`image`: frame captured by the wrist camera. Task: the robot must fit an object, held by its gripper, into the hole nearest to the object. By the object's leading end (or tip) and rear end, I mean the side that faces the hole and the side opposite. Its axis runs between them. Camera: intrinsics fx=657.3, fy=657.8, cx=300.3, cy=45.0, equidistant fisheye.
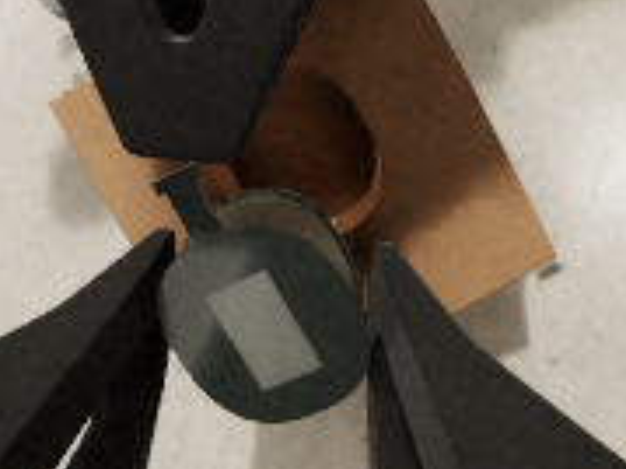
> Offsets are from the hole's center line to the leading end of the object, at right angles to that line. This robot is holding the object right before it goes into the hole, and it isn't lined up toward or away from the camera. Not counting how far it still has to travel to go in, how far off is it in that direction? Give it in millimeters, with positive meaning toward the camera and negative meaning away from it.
-19.6 mm
